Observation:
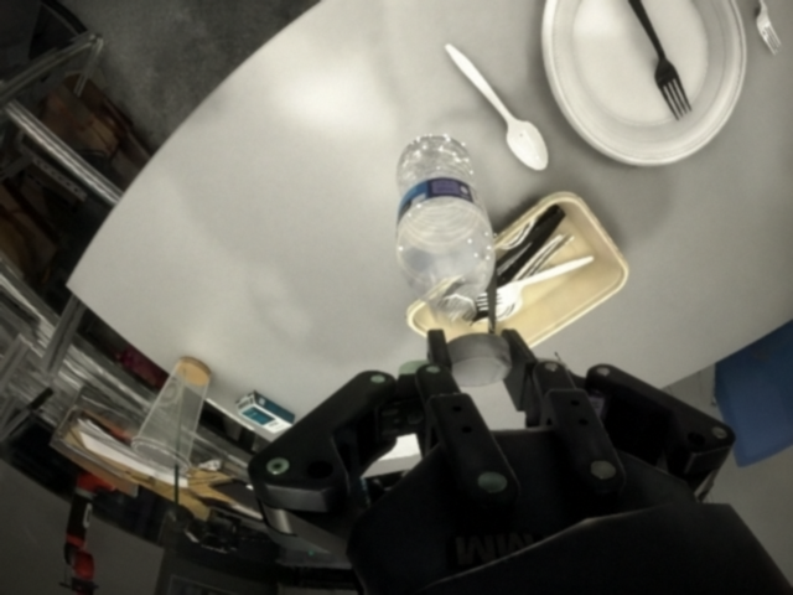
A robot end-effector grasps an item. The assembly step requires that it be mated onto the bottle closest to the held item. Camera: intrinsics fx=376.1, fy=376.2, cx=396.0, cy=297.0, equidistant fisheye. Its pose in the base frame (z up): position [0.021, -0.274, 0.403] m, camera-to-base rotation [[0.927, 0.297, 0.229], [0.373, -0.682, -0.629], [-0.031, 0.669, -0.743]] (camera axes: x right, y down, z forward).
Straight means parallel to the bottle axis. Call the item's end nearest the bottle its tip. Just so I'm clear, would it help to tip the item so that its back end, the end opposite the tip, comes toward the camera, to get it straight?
Yes
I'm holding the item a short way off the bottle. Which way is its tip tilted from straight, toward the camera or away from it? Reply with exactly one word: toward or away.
toward
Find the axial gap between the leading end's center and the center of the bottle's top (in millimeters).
33
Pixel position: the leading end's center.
(474, 349)
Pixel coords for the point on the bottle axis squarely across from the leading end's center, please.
(458, 362)
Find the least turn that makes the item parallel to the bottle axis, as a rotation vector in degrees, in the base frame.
[-10, -5, 0]
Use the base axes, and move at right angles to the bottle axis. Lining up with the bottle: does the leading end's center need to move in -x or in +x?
-x
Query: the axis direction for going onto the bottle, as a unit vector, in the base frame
[0.00, 0.00, -1.00]
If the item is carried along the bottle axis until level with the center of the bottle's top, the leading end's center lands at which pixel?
(467, 298)
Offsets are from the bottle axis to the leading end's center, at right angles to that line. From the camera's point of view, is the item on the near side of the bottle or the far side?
The near side.
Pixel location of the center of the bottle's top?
(453, 312)
